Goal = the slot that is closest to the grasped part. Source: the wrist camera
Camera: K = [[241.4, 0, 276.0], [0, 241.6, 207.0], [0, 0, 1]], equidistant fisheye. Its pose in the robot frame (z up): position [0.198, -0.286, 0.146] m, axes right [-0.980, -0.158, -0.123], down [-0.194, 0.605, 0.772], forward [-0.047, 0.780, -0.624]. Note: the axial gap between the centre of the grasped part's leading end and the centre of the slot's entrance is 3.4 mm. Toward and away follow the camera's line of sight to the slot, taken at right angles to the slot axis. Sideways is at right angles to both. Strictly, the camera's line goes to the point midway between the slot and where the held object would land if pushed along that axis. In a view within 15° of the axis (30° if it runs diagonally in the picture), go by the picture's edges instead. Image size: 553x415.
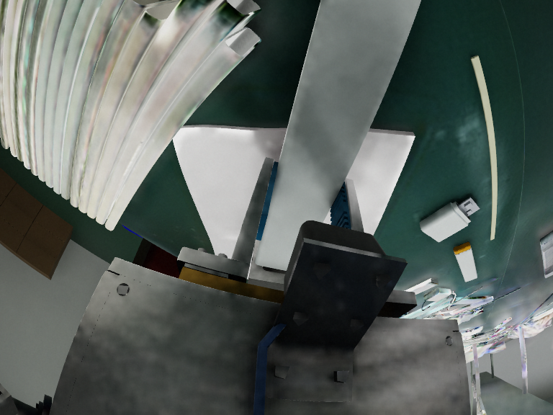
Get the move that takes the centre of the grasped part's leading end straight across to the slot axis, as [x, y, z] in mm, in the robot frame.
[-8.6, 0.0, 1.3]

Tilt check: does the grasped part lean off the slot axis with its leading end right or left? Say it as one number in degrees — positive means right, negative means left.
0

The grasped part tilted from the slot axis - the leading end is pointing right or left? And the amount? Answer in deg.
0 degrees

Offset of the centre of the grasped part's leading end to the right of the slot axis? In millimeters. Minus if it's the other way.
-8.7

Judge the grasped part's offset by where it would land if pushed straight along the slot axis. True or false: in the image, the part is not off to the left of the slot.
False

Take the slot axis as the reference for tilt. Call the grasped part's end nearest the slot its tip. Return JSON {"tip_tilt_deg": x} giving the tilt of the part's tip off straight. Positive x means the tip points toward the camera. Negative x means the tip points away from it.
{"tip_tilt_deg": 5}

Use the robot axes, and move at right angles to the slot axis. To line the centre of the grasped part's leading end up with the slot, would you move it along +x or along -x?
-x

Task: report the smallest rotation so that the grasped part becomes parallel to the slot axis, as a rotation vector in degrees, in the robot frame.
[-5, 0, 1]

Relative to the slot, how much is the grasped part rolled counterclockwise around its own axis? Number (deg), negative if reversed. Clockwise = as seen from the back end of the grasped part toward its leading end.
-1

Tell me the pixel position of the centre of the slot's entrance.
(284, 267)

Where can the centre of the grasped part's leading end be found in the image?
(276, 263)

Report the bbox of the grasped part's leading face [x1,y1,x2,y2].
[253, 253, 297, 272]

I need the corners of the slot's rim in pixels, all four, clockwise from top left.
(263, 257), (305, 264), (305, 277), (261, 270)

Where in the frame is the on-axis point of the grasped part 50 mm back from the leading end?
(288, 232)

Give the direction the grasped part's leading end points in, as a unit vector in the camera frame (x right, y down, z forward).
[-0.19, 0.66, 0.72]

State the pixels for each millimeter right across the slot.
1.0

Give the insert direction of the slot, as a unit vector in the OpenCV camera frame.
[-0.16, 0.61, 0.78]

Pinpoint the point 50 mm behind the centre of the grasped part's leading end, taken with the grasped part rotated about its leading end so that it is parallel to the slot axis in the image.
(286, 236)

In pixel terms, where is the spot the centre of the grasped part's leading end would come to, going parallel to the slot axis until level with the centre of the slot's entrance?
(275, 264)

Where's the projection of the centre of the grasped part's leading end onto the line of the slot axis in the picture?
(285, 266)
